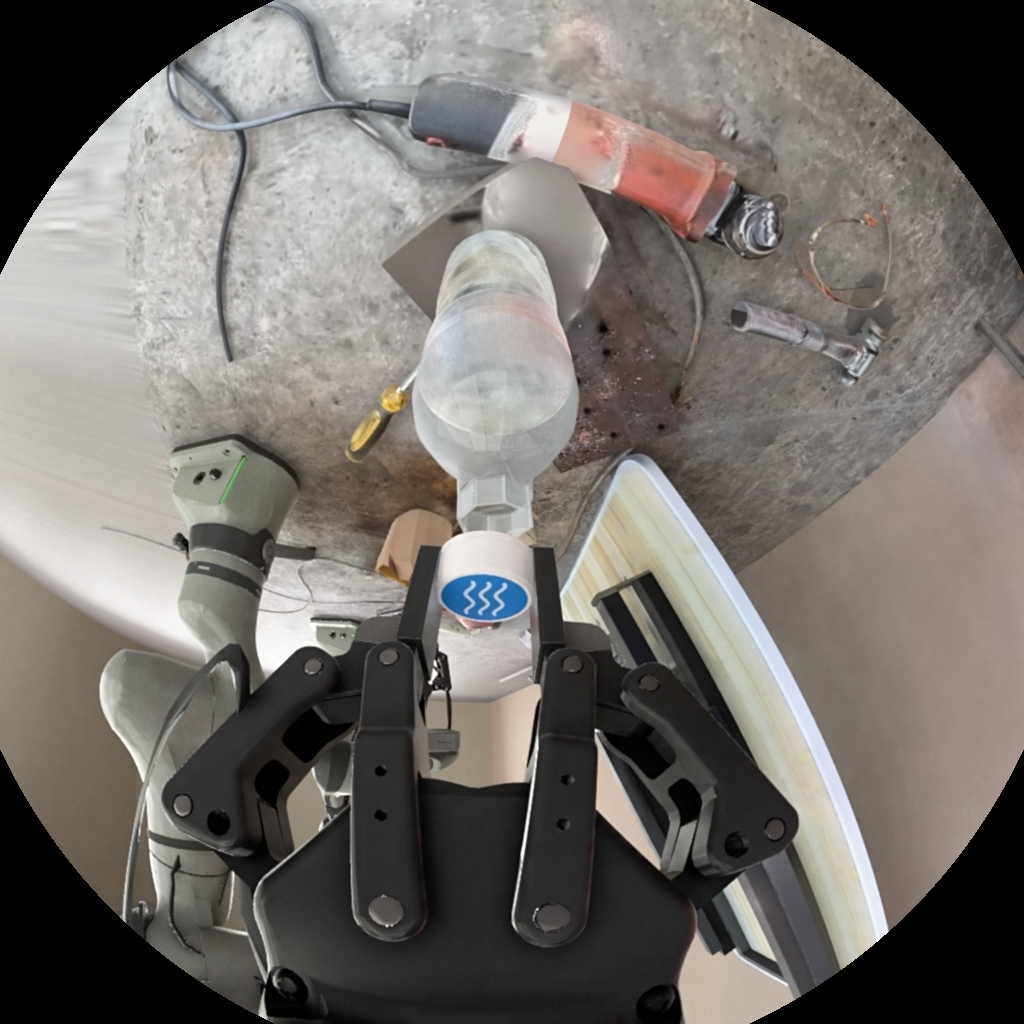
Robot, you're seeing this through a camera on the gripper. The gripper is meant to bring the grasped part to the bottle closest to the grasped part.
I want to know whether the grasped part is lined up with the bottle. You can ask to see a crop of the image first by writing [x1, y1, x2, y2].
[420, 470, 570, 620]
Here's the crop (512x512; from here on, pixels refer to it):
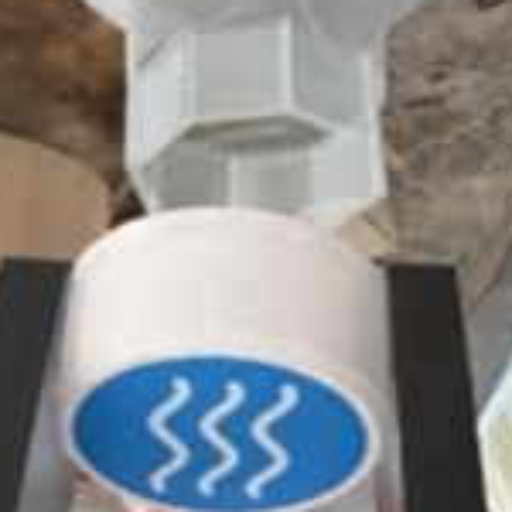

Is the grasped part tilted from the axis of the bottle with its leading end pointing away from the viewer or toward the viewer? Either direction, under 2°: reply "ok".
away

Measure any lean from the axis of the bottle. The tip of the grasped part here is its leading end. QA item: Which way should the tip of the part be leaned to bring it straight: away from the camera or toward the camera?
The tip should be leaned 12.1° toward the camera.

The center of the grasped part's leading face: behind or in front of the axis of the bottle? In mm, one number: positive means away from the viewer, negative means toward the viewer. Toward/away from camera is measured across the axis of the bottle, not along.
4.2

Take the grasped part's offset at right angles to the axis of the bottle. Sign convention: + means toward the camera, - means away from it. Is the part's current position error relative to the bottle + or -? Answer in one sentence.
The error is -.

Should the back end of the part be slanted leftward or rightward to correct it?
It should be slanted rightward.

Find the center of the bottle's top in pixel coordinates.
(258, 179)

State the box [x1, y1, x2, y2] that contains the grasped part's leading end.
[64, 207, 393, 409]

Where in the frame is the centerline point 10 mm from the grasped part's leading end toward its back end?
(223, 405)

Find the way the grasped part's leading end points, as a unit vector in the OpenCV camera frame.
[0.01, -0.70, 0.71]

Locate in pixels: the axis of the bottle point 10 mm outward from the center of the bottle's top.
(259, 270)

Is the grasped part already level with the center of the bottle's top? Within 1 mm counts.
no

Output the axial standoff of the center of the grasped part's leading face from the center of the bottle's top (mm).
13.0 mm
